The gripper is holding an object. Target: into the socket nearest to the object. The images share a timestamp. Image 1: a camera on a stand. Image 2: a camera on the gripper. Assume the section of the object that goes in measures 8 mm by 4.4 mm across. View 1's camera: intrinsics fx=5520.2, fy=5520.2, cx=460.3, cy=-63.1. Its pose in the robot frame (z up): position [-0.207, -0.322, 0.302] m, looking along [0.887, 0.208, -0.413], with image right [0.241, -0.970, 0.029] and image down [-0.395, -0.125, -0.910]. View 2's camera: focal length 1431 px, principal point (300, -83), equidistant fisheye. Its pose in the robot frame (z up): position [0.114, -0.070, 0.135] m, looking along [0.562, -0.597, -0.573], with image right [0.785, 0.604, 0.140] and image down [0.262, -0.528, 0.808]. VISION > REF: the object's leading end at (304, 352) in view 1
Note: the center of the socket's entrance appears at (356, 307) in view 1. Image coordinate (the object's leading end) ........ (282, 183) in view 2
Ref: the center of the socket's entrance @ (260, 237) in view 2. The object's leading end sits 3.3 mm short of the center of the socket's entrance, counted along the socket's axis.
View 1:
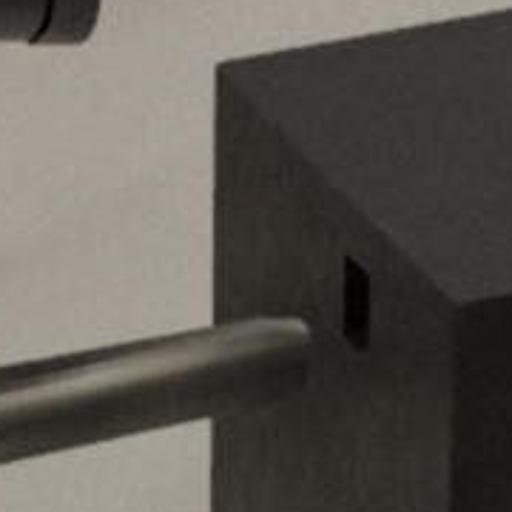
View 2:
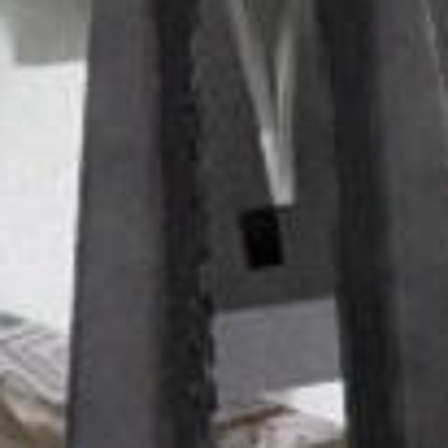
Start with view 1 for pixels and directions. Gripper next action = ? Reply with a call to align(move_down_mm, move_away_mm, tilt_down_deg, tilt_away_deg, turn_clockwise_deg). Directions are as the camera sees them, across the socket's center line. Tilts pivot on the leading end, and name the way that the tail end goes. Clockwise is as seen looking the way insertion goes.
align(-3.1, -6.6, 0, -1, -4)

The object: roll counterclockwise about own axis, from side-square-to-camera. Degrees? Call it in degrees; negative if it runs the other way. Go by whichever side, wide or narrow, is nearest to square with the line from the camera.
-35
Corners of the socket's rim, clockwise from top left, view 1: (345, 252), (369, 276), (367, 362), (343, 336)
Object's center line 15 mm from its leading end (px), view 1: (155, 383)
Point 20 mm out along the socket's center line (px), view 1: (157, 348)
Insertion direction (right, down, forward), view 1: [0.90, -0.16, 0.41]
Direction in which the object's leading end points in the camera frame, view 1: [0.90, -0.16, 0.40]
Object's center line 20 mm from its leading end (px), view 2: (275, 115)
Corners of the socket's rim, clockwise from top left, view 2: (237, 211), (275, 205), (284, 264), (245, 270)
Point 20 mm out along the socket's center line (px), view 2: (249, 177)
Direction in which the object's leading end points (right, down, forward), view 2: [0.03, 0.58, 0.81]
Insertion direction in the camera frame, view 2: [0.04, 0.57, 0.82]
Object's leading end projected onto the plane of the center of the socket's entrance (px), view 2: (283, 193)
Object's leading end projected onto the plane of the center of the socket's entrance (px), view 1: (336, 345)
